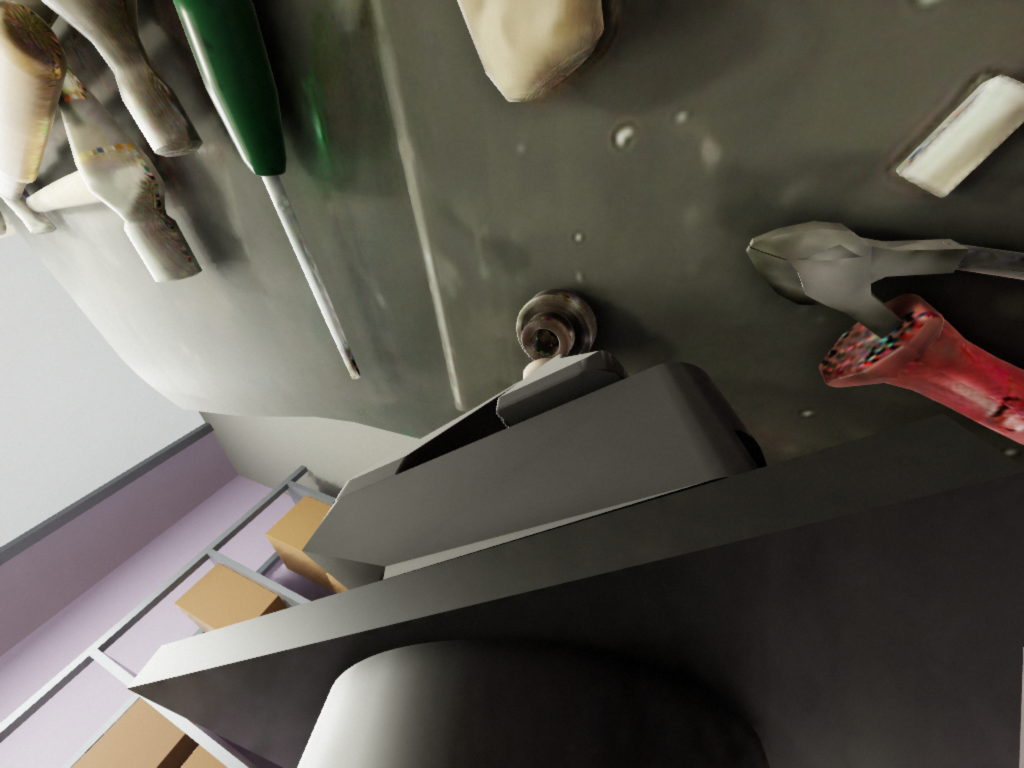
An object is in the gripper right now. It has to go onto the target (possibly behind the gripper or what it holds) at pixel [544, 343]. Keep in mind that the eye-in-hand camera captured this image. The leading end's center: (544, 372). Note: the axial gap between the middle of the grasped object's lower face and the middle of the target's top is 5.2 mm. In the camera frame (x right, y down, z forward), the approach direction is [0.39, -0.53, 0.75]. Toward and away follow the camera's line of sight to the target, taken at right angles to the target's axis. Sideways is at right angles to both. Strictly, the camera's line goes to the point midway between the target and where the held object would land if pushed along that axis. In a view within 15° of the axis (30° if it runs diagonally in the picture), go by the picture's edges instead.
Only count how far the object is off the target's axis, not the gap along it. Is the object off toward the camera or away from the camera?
away from the camera

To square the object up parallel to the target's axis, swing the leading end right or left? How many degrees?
right, 30°

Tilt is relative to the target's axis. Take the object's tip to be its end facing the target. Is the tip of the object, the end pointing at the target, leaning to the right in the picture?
No

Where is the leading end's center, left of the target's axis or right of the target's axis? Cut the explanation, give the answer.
right
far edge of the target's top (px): (532, 360)
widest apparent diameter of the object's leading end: 44 px
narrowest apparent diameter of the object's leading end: 30 px
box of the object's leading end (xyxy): [522, 356, 565, 386]
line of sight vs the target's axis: 33°
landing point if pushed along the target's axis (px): (548, 365)
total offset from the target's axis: 9 mm
